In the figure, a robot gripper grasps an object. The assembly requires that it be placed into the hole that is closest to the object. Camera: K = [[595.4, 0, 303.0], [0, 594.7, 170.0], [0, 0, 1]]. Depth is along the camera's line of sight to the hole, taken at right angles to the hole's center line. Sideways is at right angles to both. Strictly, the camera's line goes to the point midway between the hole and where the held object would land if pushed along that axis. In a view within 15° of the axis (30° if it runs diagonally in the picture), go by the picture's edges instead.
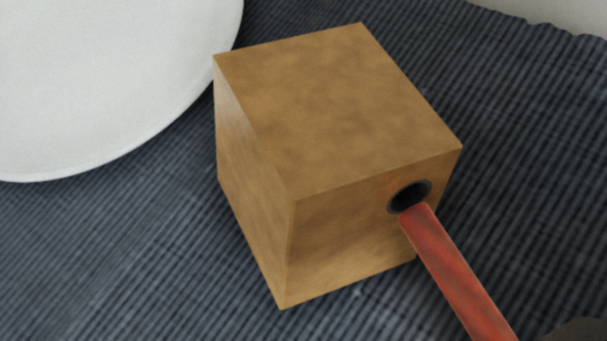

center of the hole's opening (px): (409, 197)
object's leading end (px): (411, 212)
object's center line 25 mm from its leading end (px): (471, 303)
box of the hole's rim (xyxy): [390, 182, 428, 211]
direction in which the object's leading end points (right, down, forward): [-0.44, -0.78, 0.45]
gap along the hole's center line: 4 mm
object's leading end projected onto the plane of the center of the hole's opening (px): (403, 200)

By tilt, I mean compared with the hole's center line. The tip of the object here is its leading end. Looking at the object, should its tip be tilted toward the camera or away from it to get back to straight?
away

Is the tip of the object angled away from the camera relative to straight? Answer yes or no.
no
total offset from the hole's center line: 2 mm
